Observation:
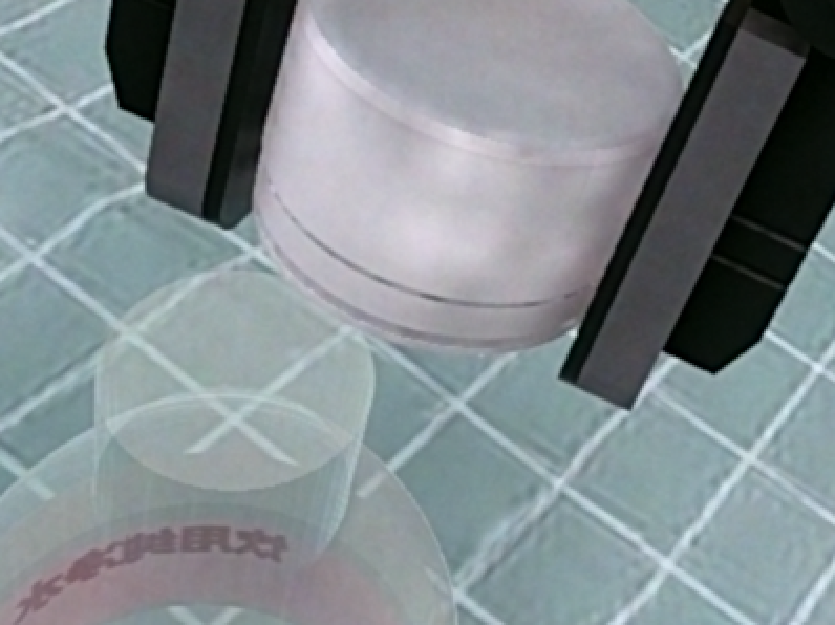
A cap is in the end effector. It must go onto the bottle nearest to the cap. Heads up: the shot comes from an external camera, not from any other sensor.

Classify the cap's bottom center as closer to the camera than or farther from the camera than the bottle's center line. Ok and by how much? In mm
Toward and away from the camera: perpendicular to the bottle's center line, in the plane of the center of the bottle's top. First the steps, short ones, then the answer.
Bottom at (437, 226), bottle at (240, 373)
Gap along the axis ≈ 29.1 mm
Pushed straight on, it lands at (387, 415)
Its miss has a component of 20.8 px closer to the camera
Scale that way ≈ 8.5 px/mm
Offset = 20.8 / 8.5 = 2.4 mm
=> Closer, 2.4 mm
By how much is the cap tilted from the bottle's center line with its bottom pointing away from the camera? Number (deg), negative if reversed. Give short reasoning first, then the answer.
If it were straight, the cap would be seen about 42° from end-on
It's seen about 51° from end-on
Its tail end leans 51 - 42 = 9° farther from the camera, so its bottom points closer to the camera
=> -9
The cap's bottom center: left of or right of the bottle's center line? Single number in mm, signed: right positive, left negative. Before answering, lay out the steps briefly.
Bottom at (437, 226), bottle at (240, 373)
Gap along the axis ≈ 29.1 mm
Pushed straight on, it lands at (387, 415)
Its miss has a component of 152.7 px right
Scale that way ≈ 10.41 px/mm
Offset = 152.7 / 10.41 = 14.7 mm
=> 14.7
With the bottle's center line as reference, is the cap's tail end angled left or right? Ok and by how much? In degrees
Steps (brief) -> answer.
Bottom at (437, 226)
20 mm back along its center line: (501, 36)
If it were straight, that would be at (483, 56)
The difference has a component of 16.4 px right
At about 13.05 px/mm, that's 16.4 / 13.05 = 1.3 mm
Its tail end leans asin(1.3 / 20) = 4° that way, so its bottom points left
=> Right, 4 degrees
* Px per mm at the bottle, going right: 10.6
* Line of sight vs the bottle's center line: 35 degrees
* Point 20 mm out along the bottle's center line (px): (258, 243)
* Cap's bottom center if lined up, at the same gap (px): (267, 174)
